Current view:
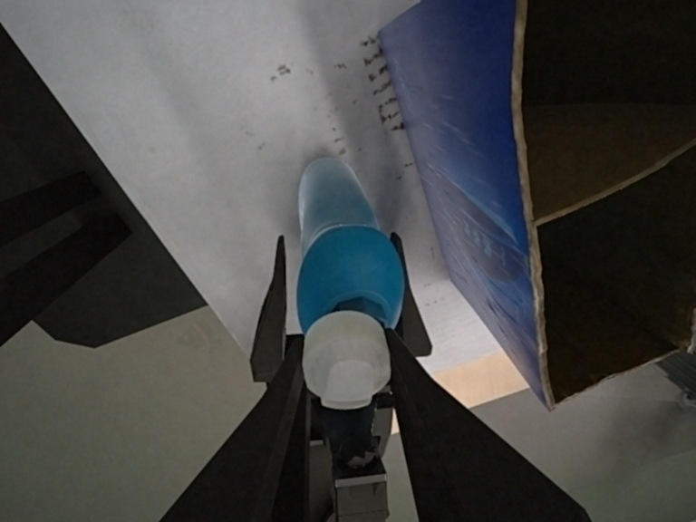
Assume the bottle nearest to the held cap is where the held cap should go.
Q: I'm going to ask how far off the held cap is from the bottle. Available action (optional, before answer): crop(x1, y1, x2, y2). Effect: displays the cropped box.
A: crop(210, 260, 400, 450)
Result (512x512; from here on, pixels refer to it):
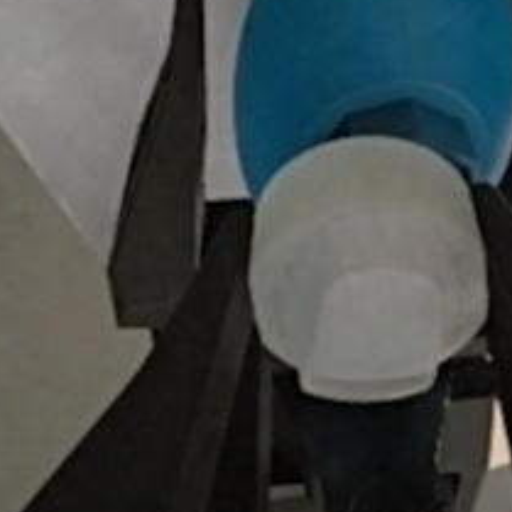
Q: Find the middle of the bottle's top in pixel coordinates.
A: (404, 208)
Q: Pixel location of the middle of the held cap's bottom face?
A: (365, 224)
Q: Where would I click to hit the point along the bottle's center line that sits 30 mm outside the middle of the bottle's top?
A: (444, 377)
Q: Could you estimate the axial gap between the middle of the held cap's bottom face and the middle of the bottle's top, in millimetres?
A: 4.2
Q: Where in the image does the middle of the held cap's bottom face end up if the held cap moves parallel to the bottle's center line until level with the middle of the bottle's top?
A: (362, 204)
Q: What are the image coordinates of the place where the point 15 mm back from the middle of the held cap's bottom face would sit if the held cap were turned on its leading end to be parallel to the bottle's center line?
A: (379, 304)
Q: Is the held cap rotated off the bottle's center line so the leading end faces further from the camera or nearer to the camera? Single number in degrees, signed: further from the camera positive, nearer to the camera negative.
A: 0
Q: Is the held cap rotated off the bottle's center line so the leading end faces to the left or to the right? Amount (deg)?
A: 4° right
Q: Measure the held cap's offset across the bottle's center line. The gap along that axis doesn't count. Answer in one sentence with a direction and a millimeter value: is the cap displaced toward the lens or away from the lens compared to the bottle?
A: It is displaced 2.5 mm toward the lens.
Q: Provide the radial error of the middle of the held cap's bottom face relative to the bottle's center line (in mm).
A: 6.7
